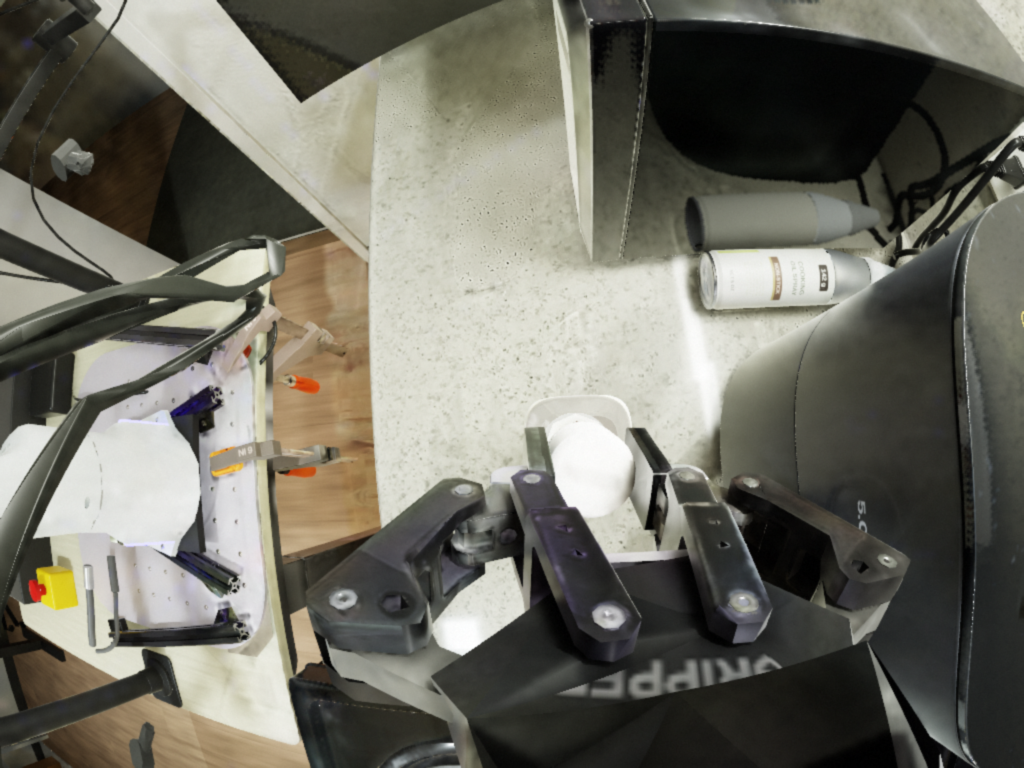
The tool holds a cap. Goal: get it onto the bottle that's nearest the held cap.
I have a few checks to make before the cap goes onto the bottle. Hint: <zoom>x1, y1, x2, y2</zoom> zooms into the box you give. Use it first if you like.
<zoom>480, 350, 670, 540</zoom>
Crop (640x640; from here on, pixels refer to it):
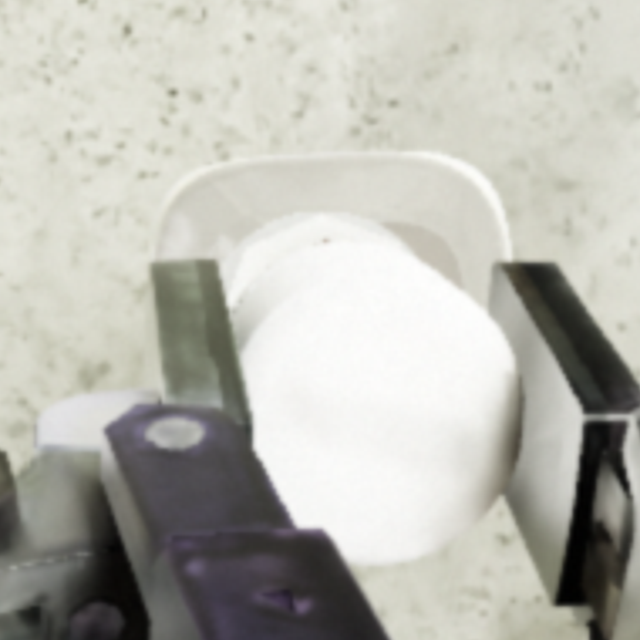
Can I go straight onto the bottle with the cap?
No. Tilt the cap's upper end 8 degrees to the left and 10 degrees toward the top of the picture, pivoting on its lower end. Shift the cap 2.8 mm to the left and 6.9 mm toward the top of the picture. Then slide it straight on.
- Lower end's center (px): (348, 378)
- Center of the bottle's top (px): (325, 321)
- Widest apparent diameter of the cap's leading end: 272 px
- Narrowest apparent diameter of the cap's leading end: 268 px
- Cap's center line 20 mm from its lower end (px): (376, 413)
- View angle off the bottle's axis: 2 degrees
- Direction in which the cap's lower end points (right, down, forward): [0.01, -0.01, 1.00]
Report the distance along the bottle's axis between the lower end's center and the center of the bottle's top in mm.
Hard to tell from nearly end-on: roughly 5 to 26 mm. A look from the side would settle it.
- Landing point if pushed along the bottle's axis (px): (349, 377)
